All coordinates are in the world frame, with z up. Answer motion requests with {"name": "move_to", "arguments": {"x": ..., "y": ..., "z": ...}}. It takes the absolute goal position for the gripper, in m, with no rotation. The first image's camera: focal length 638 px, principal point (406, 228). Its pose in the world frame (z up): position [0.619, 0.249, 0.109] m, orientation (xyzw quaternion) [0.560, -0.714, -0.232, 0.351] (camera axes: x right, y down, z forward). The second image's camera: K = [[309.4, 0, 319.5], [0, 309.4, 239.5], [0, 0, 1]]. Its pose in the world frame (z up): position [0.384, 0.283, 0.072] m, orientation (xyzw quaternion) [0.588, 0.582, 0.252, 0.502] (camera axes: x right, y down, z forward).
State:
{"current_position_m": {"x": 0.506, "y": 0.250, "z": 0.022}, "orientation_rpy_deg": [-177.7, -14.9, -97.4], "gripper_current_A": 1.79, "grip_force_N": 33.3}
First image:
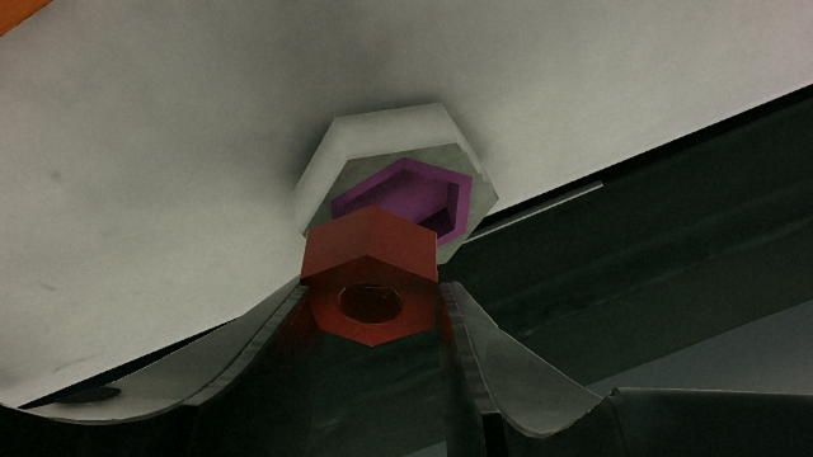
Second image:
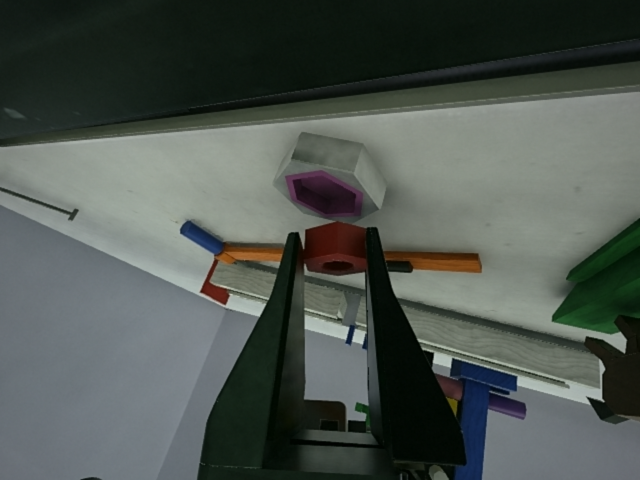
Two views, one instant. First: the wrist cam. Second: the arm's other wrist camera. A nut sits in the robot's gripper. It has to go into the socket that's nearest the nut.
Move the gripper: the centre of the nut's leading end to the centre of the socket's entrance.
{"name": "move_to", "arguments": {"x": 0.499, "y": 0.240, "z": 0.007}}

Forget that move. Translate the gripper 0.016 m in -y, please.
{"name": "move_to", "arguments": {"x": 0.506, "y": 0.234, "z": 0.022}}
